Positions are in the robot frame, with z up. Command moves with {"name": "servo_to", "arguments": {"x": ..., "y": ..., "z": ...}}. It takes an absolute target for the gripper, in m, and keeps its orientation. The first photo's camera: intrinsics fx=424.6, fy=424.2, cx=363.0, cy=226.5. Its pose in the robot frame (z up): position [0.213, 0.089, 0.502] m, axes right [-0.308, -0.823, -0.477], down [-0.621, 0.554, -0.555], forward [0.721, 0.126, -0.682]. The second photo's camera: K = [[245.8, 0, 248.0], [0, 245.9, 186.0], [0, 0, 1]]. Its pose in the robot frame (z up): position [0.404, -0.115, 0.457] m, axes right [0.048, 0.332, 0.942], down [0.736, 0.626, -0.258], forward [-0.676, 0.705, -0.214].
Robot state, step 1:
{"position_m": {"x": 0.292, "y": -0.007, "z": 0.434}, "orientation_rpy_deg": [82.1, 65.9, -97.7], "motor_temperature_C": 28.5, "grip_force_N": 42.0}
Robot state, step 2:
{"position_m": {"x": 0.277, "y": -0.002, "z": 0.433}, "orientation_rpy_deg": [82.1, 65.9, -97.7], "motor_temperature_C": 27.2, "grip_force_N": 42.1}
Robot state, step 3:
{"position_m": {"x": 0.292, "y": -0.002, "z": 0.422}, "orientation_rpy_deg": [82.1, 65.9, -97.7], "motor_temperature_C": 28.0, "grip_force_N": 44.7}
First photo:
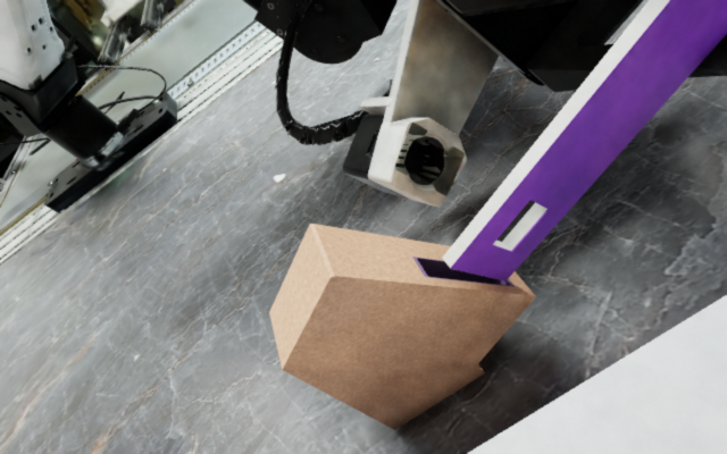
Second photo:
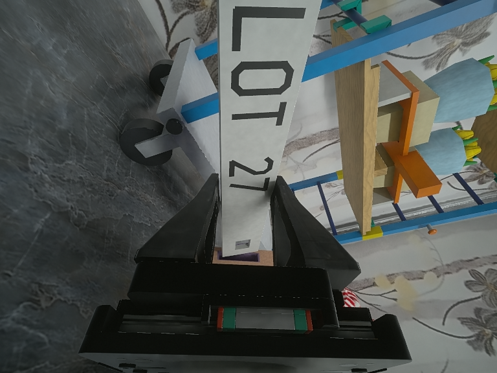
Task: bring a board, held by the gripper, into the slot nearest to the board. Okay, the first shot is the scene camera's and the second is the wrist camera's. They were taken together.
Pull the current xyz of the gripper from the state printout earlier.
{"x": 0.292, "y": -0.002, "z": 0.422}
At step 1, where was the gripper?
{"x": 0.292, "y": -0.007, "z": 0.434}
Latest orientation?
[82.1, 65.9, -97.7]
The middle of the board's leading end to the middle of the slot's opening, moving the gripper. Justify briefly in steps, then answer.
Now at {"x": 0.292, "y": -0.002, "z": 0.422}
Move by {"x": 0.003, "y": 0.003, "z": -0.002}
x: 0.292 + 0.003 = 0.295
y: -0.002 + 0.003 = 0.001
z: 0.422 - 0.002 = 0.420
So: {"name": "servo_to", "arguments": {"x": 0.295, "y": 0.001, "z": 0.420}}
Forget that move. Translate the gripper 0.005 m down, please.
{"name": "servo_to", "arguments": {"x": 0.292, "y": -0.002, "z": 0.417}}
